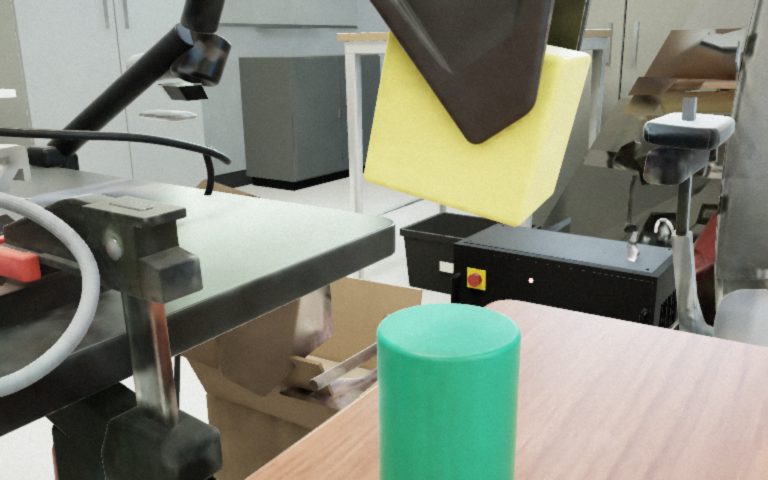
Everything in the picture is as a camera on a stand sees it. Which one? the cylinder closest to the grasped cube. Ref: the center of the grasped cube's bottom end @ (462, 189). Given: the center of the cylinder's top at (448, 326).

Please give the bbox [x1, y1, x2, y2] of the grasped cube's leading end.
[359, 158, 554, 230]
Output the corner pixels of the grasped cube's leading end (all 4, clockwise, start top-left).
(359, 181), (419, 158), (554, 197), (518, 230)
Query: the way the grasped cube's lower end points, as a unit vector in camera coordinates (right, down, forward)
[-0.18, 0.92, 0.34]
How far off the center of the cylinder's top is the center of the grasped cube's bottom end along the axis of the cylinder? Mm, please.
28.7 mm
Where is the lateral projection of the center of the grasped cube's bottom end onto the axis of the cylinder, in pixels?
(449, 189)
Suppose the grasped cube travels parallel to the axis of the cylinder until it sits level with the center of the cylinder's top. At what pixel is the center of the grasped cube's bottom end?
(460, 327)
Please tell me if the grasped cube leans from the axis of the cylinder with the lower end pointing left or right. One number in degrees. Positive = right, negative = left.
-11
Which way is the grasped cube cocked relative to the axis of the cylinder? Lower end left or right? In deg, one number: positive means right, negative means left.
-11
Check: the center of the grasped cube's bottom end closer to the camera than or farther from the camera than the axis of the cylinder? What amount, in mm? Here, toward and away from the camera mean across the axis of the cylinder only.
0.4 mm closer
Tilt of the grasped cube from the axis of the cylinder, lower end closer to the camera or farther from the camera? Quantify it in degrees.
4° farther
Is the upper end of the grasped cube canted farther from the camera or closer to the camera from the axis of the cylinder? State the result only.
closer
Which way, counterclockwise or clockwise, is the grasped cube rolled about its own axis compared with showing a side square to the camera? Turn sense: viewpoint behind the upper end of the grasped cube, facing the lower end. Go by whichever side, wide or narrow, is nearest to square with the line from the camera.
clockwise
